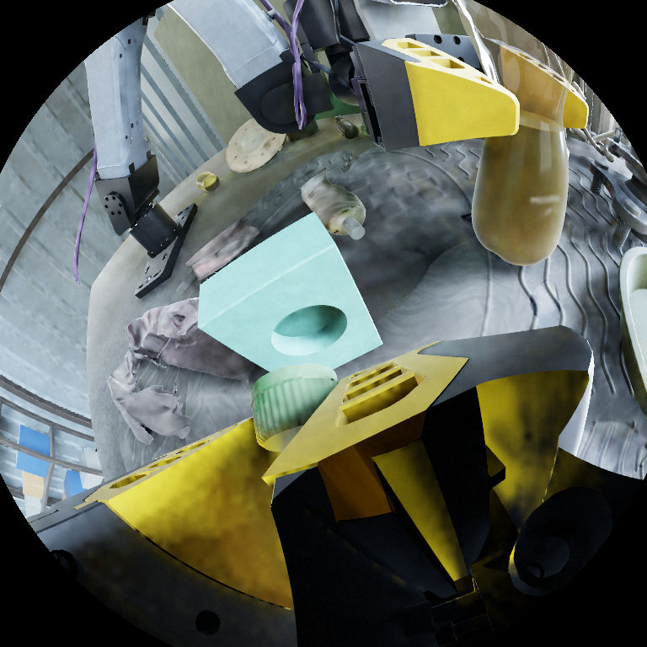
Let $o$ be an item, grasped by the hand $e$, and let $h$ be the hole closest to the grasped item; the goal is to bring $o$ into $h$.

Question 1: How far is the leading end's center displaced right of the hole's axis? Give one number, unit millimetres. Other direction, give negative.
-11.3
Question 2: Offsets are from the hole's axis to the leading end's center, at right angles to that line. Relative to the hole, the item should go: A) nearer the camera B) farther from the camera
B
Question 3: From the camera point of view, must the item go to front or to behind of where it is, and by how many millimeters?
To behind, 3.7 mm
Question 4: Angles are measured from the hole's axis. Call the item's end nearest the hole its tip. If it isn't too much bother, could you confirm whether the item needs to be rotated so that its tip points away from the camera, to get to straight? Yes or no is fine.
No
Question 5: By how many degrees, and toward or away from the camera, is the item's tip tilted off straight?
4 degrees, away from the camera.
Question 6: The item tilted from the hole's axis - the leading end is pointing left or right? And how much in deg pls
1° right
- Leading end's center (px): (294, 389)
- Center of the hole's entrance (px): (310, 333)
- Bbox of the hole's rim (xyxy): [271, 305, 347, 355]
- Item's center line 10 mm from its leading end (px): (301, 417)
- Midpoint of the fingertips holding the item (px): (306, 409)
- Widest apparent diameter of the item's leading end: 89 px
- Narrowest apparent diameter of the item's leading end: 41 px
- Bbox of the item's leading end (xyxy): [250, 363, 336, 408]
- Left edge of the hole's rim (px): (272, 344)
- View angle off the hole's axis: 55°
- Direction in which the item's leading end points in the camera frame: [-0.28, -0.71, 0.64]
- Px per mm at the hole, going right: 2.6
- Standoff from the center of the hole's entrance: 22.0 mm
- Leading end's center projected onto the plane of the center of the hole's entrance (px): (280, 336)
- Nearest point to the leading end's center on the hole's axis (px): (328, 383)
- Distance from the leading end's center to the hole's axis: 11.8 mm
